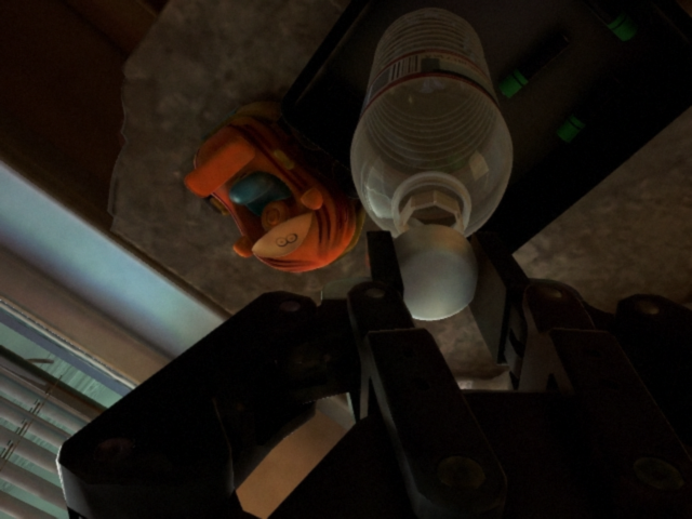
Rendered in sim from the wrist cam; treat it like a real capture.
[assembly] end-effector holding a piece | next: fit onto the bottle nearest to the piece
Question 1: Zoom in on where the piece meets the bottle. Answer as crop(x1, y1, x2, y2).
crop(330, 160, 520, 350)
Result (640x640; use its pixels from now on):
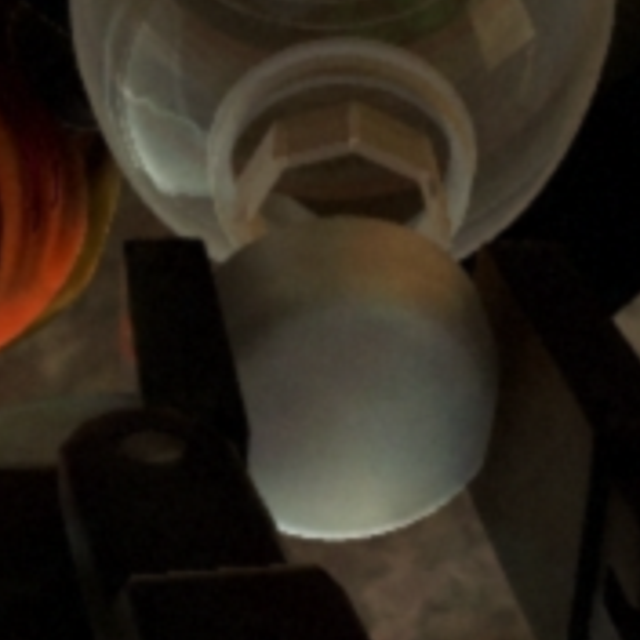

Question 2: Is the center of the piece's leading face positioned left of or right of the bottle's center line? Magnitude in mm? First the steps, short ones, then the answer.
Leading end at (331, 351), bottle at (341, 233)
Gap along the axis ≈ 27.5 mm
Pushed straight on, it lands at (328, 188)
Its miss has a component of 12.2 px left
Scale that way ≈ 10.23 px/mm
Offset = 12.2 / 10.23 = 1.2 mm
Final answer: Left, 1.2 mm

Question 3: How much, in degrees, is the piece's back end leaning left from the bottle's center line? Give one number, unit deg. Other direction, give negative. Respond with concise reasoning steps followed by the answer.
Leading end at (331, 351)
10 mm back along its center line: (348, 415)
If it were straight, that would be at (332, 421)
The difference has a component of 16.5 px right
At about 12.24 px/mm, that's 16.5 / 12.24 = 1.3 mm
Its back end leans asin(1.3 / 10) = 7° that way, so its leading end points left
Final answer: -7

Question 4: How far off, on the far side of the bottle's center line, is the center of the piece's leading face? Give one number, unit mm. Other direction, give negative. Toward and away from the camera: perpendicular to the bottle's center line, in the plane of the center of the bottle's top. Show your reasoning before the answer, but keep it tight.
Leading end at (331, 351), bottle at (341, 233)
Gap along the axis ≈ 27.5 mm
Pushed straight on, it lands at (328, 188)
Its miss has a component of 45.4 px toward the camera
Scale that way ≈ 8.66 px/mm
Offset = 45.4 / 8.66 = 5.2 mm
Final answer: -5.2

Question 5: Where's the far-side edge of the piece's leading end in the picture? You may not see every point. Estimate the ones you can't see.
(334, 476)

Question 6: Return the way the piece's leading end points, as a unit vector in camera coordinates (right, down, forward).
[-0.02, -0.52, 0.85]

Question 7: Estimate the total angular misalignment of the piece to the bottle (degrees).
8°
